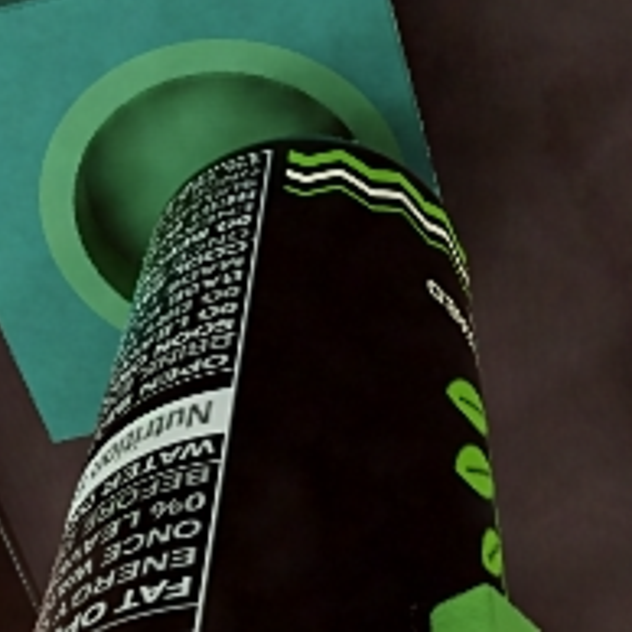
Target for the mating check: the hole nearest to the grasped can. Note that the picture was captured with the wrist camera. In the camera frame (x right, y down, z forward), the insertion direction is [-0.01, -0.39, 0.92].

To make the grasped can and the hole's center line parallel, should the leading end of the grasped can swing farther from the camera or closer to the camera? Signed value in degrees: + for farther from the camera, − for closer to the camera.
+4
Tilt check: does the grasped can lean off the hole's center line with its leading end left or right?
Right
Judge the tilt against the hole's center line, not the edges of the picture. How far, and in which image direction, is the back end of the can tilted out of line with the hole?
3° to the left
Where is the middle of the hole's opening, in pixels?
(225, 210)
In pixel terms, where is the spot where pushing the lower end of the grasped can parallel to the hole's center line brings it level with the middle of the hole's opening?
(309, 212)
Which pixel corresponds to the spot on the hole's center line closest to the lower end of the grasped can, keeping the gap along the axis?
(223, 234)
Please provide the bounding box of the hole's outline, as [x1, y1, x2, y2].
[73, 71, 377, 334]
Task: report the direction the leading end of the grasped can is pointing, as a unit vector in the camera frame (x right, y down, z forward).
[0.05, -0.45, 0.89]
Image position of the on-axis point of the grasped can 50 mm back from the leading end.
(290, 466)
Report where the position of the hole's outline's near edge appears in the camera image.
(229, 71)
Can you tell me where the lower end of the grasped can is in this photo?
(309, 237)
